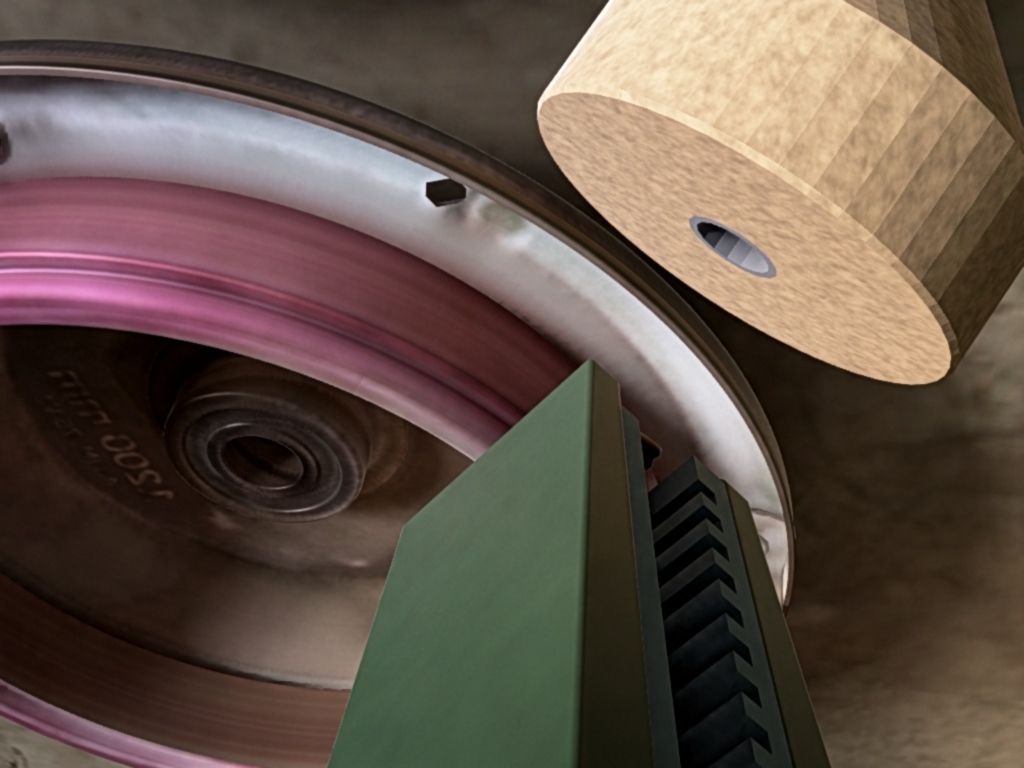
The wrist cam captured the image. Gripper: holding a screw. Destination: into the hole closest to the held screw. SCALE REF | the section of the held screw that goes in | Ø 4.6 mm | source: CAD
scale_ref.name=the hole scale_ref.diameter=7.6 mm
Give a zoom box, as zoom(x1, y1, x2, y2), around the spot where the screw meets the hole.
zoom(560, 210, 930, 580)
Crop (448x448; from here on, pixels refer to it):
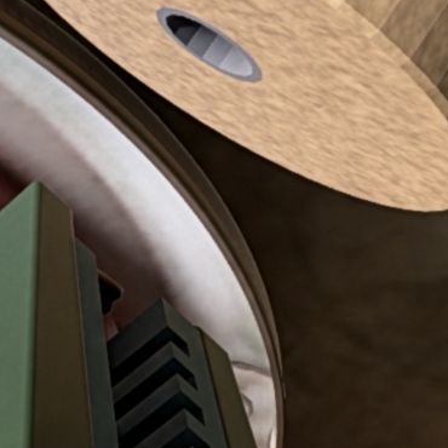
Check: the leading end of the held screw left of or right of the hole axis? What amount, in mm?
2.9 mm right
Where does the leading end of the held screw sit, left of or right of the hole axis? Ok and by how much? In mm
2.9 mm right
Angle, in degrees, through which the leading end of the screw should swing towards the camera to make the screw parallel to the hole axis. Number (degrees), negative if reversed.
-2
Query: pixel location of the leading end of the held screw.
(99, 272)
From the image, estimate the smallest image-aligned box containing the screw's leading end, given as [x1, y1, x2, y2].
[73, 253, 126, 291]
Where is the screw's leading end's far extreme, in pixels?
(98, 273)
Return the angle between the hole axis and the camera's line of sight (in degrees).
74
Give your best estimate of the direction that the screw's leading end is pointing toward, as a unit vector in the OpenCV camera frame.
[0.59, -0.81, 0.03]
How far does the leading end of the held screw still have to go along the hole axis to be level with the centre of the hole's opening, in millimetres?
19.1 mm
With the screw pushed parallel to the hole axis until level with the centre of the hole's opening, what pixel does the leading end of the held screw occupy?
(246, 58)
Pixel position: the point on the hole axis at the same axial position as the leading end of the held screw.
(65, 253)
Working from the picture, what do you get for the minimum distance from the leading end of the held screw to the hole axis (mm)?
3.8
